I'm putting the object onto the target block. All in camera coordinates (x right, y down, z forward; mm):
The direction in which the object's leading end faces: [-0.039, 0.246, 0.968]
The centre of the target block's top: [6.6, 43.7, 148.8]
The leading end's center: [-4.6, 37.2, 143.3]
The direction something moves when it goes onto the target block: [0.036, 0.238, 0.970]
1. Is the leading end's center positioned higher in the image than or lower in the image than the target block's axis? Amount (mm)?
Higher, 5.0 mm

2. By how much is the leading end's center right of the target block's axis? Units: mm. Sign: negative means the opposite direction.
-10.9

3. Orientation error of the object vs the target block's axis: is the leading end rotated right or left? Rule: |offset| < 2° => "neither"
Left
